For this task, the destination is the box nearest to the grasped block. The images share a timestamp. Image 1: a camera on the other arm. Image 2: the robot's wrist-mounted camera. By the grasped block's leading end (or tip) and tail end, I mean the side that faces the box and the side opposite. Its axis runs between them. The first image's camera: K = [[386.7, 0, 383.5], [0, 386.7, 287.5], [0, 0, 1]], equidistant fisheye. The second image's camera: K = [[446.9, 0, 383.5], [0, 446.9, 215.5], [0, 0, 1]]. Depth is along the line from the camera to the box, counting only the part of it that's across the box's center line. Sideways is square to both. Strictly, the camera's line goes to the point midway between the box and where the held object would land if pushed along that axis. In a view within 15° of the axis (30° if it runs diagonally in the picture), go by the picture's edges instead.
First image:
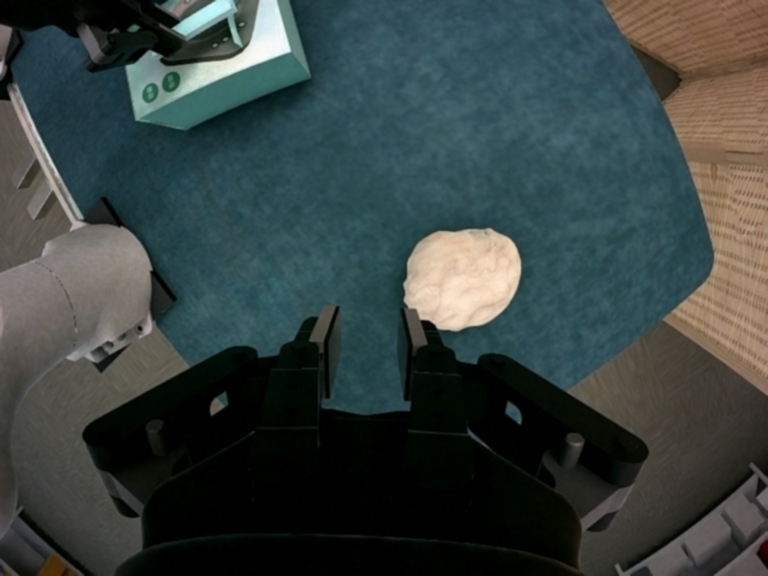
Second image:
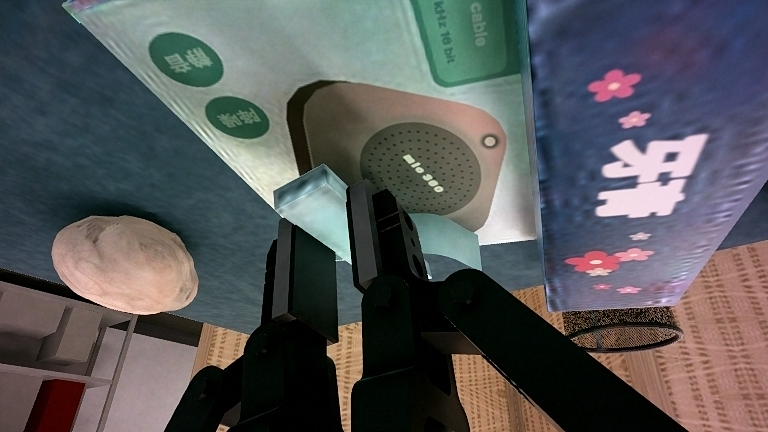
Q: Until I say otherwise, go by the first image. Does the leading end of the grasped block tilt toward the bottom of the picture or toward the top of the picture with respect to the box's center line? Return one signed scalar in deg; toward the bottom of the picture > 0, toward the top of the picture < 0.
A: 7

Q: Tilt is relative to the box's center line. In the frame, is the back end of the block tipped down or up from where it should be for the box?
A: up

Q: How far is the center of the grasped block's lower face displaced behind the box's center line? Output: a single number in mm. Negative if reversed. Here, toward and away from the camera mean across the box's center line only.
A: -11.1

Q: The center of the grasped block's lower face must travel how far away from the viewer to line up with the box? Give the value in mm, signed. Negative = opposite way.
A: 11.1

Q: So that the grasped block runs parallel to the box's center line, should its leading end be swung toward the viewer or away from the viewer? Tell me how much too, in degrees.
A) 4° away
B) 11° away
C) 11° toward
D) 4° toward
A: B

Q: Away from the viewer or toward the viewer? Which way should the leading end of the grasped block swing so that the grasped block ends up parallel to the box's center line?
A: away

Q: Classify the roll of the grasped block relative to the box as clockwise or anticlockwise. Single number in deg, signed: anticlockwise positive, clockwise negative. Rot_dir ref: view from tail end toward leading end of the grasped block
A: 9

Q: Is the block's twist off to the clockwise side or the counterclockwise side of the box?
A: counterclockwise
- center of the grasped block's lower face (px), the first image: (193, 28)
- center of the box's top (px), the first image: (194, 34)
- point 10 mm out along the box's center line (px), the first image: (189, 30)
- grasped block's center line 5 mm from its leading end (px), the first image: (190, 25)
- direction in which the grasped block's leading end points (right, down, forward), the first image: [0.06, -0.09, 0.99]
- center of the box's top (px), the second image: (377, 160)
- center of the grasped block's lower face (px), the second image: (363, 233)
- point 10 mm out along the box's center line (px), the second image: (376, 184)
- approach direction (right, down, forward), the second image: [0.03, -0.87, 0.49]
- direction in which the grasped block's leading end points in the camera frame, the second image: [-0.18, -0.82, 0.55]
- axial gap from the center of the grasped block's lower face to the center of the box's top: 23.6 mm
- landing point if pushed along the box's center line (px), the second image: (366, 177)
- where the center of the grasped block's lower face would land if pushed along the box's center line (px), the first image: (204, 36)
